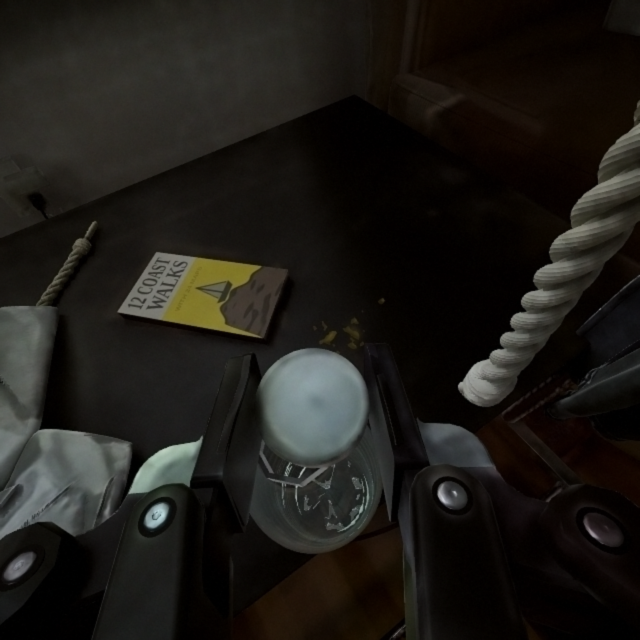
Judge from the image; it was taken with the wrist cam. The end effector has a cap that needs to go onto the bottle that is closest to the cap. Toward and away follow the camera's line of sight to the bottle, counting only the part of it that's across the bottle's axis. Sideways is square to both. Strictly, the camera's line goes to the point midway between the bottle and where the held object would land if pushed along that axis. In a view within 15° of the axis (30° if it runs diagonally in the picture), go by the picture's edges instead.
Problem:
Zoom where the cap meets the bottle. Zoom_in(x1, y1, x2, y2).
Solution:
zoom_in(180, 280, 410, 510)
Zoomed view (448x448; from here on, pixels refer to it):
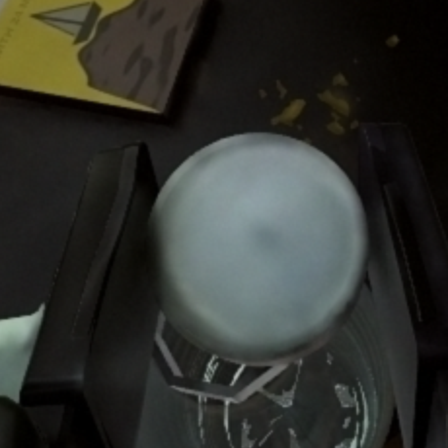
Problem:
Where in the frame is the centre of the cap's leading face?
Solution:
[262, 254]
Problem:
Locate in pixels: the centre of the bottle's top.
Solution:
[217, 308]
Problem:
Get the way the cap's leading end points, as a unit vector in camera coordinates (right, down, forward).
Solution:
[0.08, 0.45, 0.89]
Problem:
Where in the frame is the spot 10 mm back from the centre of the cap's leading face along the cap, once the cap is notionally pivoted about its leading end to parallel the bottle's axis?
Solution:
[255, 232]
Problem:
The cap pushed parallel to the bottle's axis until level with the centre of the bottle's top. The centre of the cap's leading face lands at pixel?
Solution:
[267, 268]
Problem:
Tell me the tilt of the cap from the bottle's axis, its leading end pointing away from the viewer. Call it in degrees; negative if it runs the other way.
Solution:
+4
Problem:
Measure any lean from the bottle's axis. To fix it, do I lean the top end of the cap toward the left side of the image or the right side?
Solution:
Right side
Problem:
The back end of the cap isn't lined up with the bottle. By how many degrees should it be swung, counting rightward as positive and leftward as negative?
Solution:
+2°
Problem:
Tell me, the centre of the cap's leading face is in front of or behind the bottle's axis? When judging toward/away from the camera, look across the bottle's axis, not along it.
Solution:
Behind
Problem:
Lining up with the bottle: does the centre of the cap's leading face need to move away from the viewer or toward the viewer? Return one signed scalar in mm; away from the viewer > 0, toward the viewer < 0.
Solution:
-2
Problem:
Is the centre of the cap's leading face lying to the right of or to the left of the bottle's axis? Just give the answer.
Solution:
Right
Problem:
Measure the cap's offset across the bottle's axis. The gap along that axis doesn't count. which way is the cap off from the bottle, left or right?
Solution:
right
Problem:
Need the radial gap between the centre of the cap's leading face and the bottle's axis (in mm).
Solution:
9
